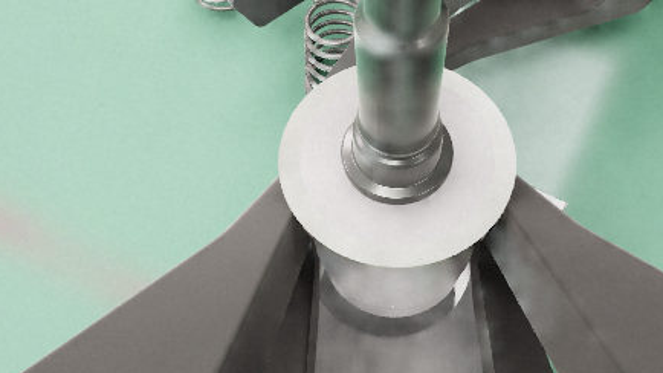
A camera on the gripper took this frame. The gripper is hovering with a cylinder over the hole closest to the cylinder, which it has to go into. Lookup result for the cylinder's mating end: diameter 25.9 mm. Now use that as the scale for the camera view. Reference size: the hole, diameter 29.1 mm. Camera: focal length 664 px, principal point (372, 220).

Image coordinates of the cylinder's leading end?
(393, 249)
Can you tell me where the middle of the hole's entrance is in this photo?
(389, 255)
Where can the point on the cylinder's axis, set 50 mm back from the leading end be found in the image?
(399, 72)
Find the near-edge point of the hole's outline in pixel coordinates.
(384, 337)
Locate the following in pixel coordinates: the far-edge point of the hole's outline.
(394, 180)
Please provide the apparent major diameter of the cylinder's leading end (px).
141 px
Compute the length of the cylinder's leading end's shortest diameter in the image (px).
130 px
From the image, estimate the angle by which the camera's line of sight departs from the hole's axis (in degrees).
17 degrees
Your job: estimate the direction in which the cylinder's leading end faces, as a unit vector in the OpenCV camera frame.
[0.02, 0.41, 0.91]
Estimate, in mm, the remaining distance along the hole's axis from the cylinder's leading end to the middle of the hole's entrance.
3.1 mm
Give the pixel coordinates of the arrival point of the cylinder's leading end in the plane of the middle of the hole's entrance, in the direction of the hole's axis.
(393, 254)
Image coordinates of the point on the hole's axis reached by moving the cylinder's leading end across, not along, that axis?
(389, 250)
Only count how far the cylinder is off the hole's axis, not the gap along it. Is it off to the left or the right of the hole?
right
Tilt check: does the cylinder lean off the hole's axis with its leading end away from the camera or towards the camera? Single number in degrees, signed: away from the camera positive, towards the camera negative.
-4
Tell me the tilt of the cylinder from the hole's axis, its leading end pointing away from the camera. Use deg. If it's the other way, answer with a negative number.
-4
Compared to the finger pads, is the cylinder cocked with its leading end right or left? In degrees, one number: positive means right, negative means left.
0
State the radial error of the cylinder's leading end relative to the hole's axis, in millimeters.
0.7 mm
